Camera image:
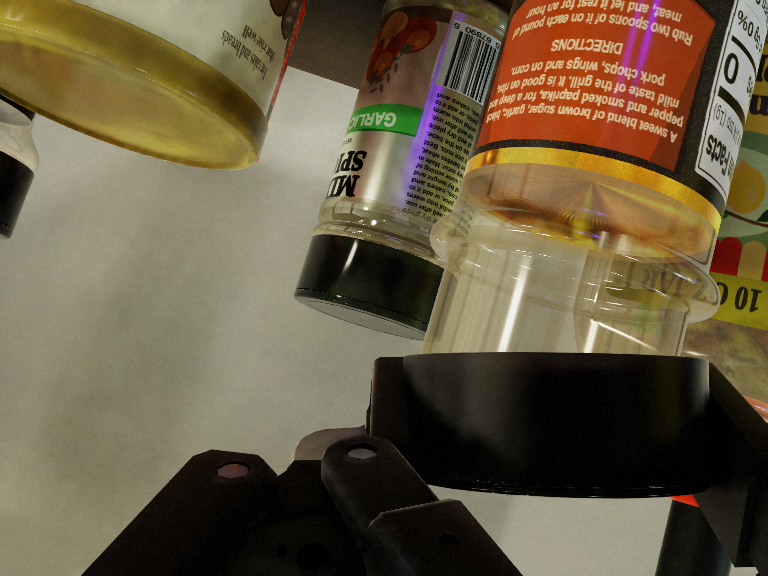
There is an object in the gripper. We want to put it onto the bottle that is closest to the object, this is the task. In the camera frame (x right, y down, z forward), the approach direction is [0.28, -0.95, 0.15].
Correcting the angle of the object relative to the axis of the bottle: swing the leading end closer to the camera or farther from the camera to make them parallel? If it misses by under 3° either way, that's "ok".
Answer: Farther

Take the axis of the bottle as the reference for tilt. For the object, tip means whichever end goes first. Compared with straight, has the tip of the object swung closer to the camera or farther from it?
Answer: closer

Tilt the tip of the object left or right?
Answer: Right

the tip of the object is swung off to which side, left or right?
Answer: left
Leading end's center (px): (550, 358)
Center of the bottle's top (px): (564, 287)
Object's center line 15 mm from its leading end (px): (550, 439)
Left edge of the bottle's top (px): (432, 254)
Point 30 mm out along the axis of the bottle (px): (524, 440)
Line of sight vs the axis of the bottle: 78°
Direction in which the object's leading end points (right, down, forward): [0.02, -0.99, 0.12]
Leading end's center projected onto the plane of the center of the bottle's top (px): (569, 288)
